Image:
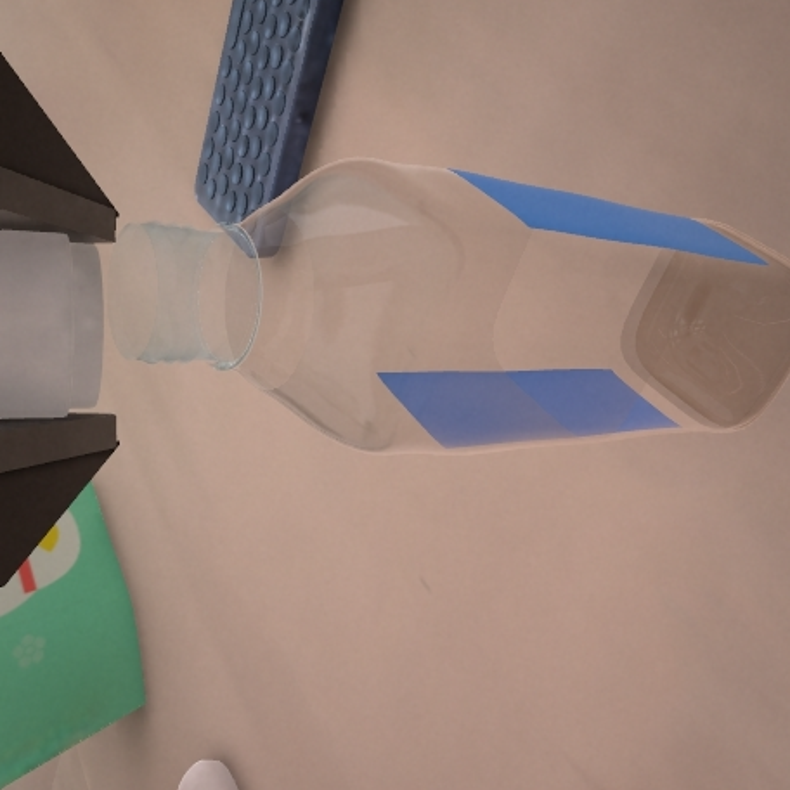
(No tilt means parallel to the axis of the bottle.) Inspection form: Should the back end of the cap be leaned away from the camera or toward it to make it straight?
The back end should be leaned 13° toward the camera.
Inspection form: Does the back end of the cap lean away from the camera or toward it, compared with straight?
The back end leans 13° away from the camera.
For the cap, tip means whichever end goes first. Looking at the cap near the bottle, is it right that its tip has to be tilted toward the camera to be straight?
No
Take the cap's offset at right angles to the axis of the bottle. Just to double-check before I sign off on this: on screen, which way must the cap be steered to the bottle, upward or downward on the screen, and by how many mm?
Upward, 6.5 mm
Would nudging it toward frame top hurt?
No
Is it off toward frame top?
No
